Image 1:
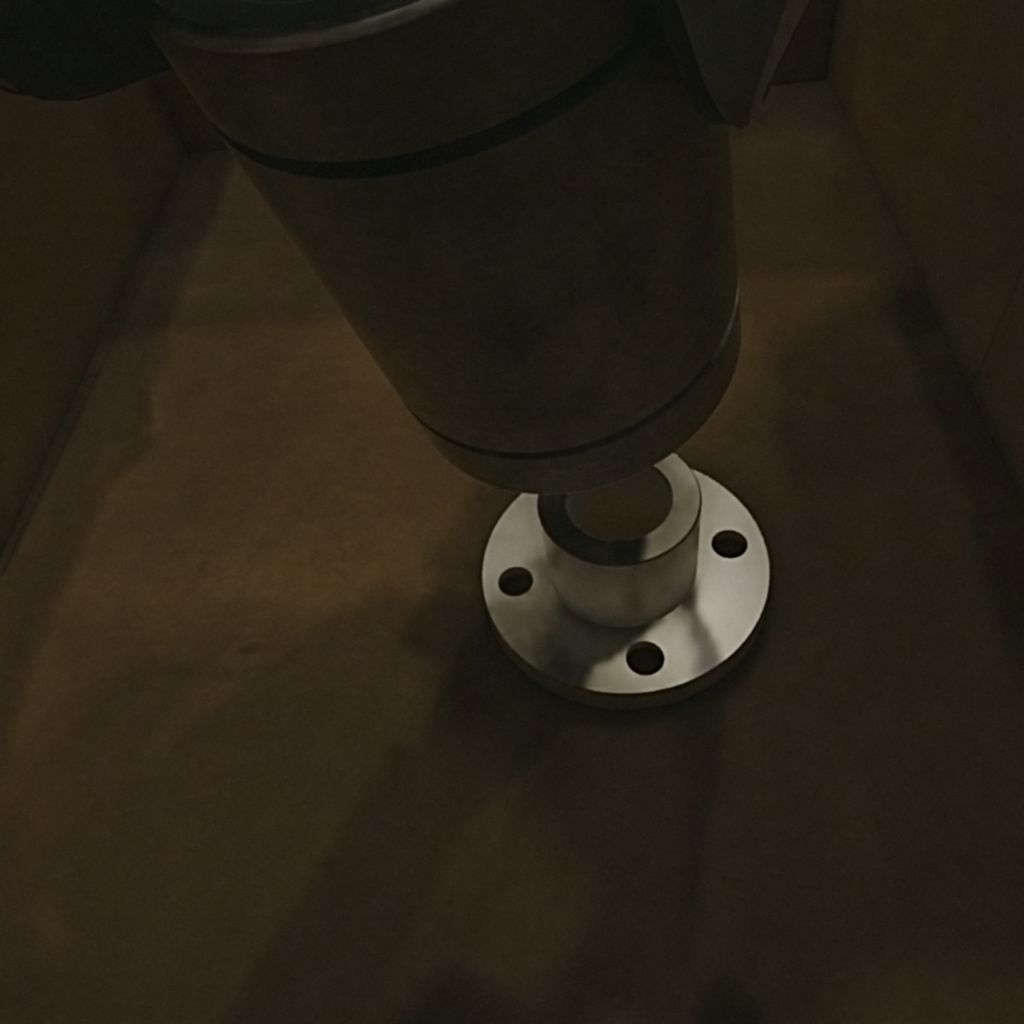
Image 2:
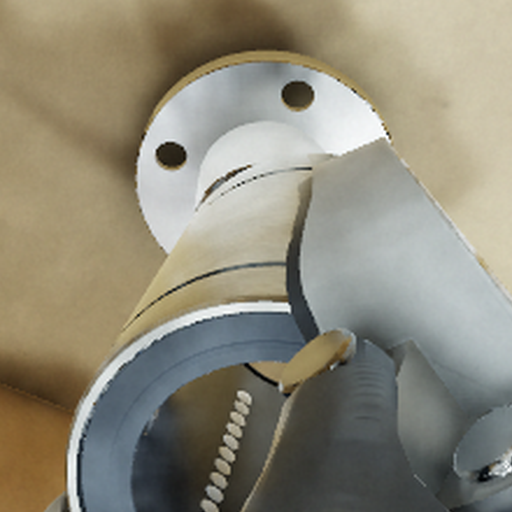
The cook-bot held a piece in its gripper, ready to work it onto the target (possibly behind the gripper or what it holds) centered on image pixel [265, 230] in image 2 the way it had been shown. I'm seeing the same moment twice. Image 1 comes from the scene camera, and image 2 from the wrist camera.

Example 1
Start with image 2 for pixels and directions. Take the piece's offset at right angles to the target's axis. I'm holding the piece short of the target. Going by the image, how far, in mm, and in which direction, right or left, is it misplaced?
9.4 mm, right
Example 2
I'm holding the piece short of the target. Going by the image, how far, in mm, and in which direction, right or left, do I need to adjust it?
9.4 mm, left
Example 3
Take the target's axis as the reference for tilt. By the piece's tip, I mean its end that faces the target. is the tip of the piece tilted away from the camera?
yes
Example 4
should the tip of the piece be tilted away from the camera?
no
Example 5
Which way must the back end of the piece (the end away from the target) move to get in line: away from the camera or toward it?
Away from the camera
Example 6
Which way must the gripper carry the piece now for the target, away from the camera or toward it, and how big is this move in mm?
Away from the camera, 2.0 mm.
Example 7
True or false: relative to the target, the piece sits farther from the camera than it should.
False
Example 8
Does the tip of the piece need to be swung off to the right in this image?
No.
